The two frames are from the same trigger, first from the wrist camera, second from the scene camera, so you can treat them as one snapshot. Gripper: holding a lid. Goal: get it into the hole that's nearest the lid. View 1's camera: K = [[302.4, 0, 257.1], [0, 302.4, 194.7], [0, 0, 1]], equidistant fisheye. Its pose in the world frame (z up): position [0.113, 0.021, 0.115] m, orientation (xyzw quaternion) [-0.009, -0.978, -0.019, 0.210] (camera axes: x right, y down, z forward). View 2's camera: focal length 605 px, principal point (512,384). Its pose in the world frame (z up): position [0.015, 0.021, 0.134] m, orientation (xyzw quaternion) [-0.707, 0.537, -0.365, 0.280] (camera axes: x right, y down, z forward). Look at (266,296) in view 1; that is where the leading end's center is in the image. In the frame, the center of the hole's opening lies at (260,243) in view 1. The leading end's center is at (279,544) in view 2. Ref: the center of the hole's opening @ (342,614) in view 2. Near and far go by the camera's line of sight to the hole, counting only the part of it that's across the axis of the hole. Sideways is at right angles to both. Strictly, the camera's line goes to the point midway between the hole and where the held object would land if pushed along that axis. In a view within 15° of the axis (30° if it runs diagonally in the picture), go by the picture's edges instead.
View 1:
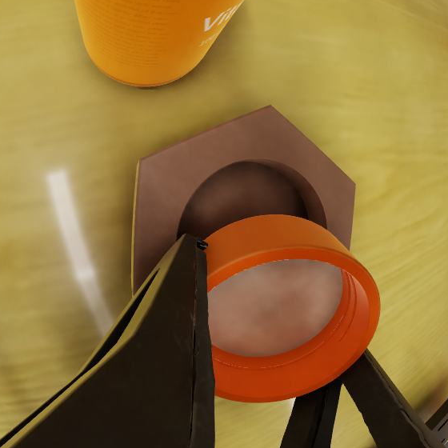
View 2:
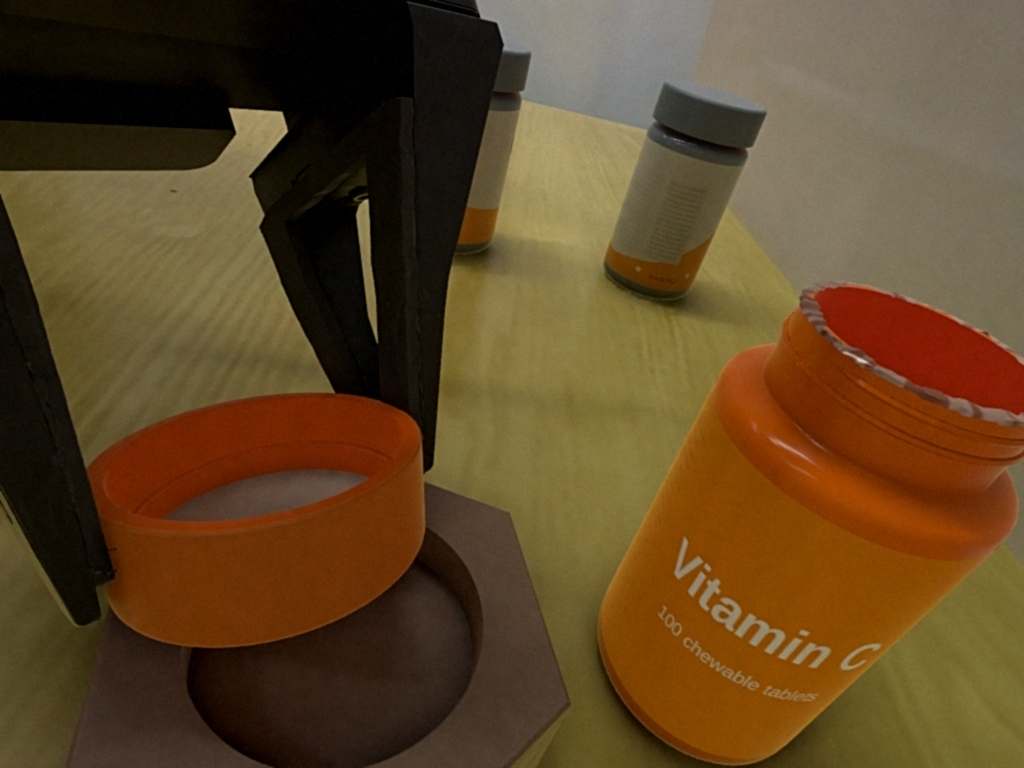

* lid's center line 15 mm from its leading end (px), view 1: (278,332)
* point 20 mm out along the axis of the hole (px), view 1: (294,257)
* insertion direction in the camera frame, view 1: [-0.41, -0.03, 0.91]
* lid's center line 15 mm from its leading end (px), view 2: (267,465)
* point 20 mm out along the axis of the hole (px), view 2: (349,542)
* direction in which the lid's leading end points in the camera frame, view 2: [0.00, 0.94, 0.34]
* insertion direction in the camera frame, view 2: [-0.22, 0.79, 0.58]
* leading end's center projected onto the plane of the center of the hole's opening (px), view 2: (279,580)
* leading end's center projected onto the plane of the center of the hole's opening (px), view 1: (251,285)

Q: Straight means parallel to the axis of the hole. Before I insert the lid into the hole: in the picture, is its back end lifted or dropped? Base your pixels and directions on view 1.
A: Dropped

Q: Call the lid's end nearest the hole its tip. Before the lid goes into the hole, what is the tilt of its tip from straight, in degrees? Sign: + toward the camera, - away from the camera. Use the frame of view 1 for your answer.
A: -4°

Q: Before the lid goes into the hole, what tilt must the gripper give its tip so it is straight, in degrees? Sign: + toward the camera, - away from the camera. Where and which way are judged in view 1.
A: +4°

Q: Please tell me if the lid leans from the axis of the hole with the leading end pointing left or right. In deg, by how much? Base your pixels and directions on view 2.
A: right, 8 degrees

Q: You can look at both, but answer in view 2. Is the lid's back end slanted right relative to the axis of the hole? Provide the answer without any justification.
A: no
